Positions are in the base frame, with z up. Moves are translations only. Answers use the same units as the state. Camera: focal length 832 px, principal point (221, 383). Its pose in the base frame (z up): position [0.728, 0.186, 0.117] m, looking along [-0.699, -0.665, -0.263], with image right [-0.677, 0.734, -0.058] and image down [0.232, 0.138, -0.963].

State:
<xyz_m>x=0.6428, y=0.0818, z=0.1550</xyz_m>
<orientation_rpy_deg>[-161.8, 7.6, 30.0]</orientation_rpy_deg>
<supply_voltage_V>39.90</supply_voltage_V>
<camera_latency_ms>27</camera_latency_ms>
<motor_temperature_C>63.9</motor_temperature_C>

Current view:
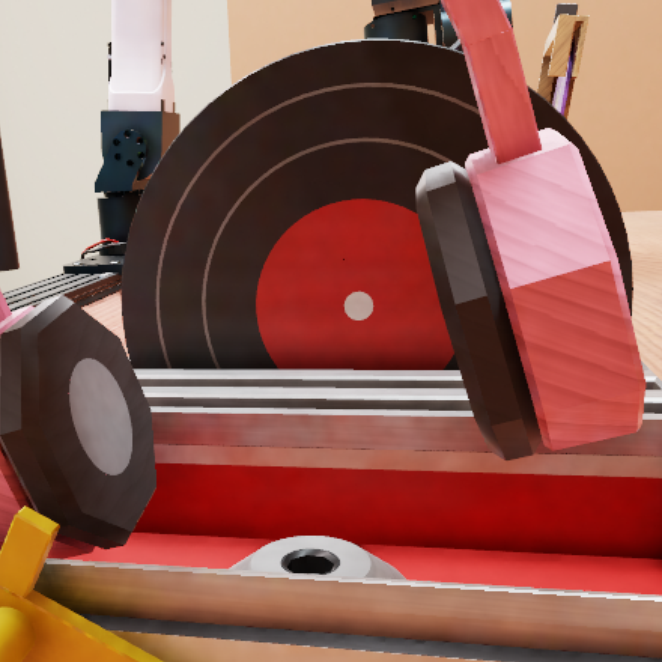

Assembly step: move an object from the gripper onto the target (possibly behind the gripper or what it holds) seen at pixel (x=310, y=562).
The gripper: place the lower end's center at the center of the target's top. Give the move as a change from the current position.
x=-0.0004, y=-0.0001, z=-0.0165
